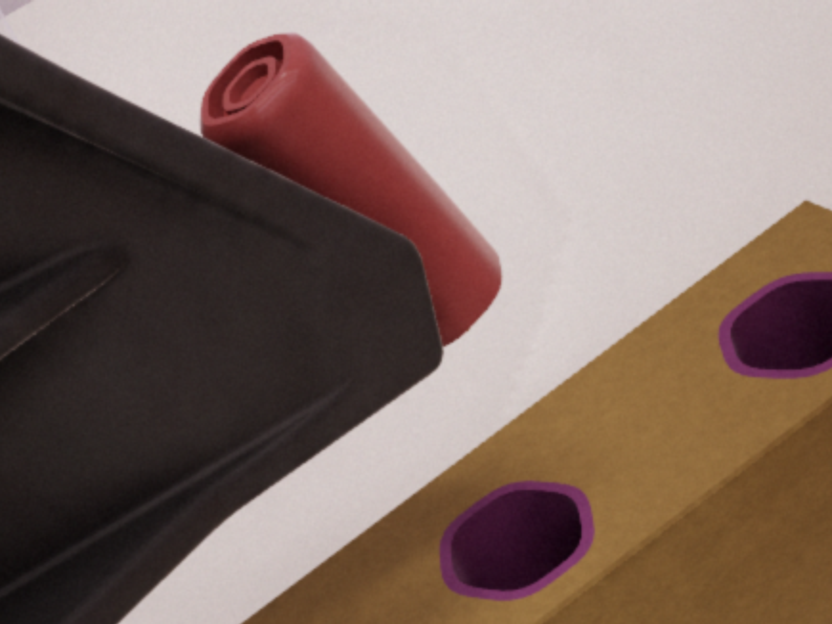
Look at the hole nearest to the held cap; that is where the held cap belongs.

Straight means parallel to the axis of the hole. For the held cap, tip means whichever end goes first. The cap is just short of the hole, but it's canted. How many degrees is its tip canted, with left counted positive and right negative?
-14°

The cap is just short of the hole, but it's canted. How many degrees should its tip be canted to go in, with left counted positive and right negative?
+14°

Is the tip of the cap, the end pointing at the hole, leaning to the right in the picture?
Yes

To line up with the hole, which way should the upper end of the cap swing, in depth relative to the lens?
Away from the lens

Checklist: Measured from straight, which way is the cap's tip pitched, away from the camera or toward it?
The tip is pitched 2° away from the camera.

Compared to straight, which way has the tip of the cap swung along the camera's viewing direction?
Away from the camera

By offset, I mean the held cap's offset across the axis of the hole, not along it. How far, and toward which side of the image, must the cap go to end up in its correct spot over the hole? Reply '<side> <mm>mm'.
left 4.0mm

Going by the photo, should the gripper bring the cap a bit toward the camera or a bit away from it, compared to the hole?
A bit toward the camera, 1.5 mm.

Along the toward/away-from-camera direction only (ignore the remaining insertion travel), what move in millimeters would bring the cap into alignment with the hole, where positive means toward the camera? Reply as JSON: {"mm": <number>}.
{"mm": 1.5}
